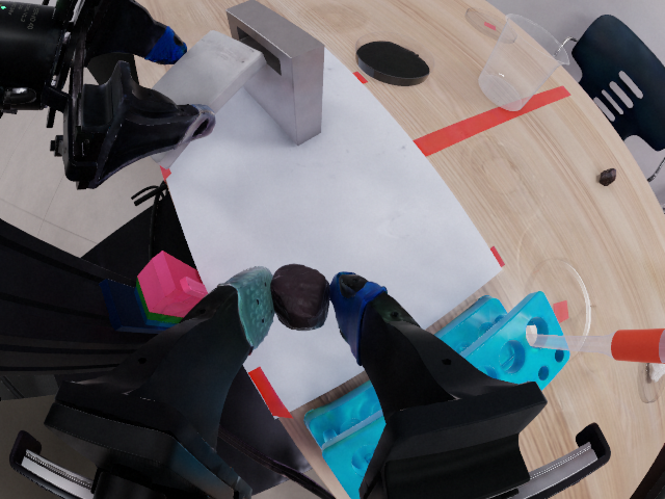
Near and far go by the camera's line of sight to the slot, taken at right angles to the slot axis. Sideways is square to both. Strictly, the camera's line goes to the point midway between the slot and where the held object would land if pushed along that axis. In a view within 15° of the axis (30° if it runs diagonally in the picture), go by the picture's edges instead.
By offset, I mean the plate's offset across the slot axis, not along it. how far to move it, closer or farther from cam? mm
closer, 10.4 mm
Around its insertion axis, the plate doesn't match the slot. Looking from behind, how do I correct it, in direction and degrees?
Counter-clockwise by 3°
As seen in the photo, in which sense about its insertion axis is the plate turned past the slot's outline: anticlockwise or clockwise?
clockwise
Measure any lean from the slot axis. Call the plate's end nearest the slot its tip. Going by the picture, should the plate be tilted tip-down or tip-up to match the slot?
tip-down
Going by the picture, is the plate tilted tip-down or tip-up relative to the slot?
tip-up
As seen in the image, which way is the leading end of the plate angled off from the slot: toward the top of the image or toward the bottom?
top
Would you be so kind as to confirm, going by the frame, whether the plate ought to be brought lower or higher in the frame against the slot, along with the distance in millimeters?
Lower, 9.4 mm
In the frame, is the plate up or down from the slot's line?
It's up from the line in the frame.
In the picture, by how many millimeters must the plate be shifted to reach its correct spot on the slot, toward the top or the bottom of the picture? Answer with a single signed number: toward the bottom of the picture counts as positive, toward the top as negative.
+9.4 mm
